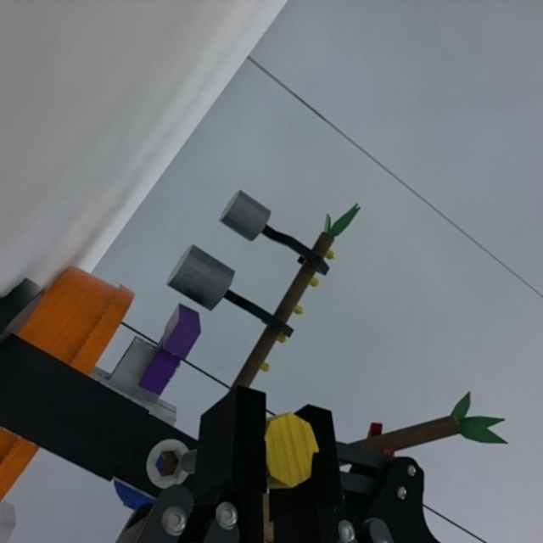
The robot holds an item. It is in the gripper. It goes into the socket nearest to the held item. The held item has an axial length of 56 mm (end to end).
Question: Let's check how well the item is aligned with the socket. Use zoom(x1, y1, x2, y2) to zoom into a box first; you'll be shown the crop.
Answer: zoom(130, 400, 230, 500)
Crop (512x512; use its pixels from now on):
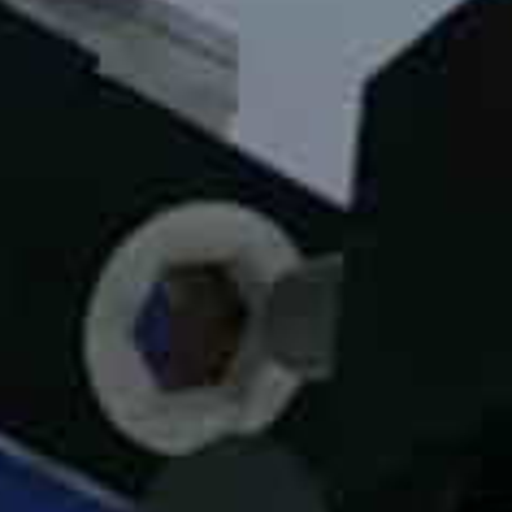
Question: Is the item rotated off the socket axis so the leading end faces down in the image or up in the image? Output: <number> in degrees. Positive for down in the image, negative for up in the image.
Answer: 5.5
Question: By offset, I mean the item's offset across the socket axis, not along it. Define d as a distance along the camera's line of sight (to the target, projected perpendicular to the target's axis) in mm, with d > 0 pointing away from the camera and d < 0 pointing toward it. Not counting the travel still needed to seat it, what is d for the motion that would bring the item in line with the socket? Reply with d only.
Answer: -3.1
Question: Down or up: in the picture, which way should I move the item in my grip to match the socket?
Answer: down
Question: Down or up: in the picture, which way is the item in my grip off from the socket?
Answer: up
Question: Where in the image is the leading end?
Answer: (281, 322)
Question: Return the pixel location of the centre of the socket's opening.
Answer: (202, 327)
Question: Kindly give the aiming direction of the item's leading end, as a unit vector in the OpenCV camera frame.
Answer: [-0.54, 0.36, 0.76]
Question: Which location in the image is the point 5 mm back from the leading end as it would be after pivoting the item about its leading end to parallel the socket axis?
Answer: (310, 326)
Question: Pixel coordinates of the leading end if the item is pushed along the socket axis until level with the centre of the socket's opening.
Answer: (254, 319)
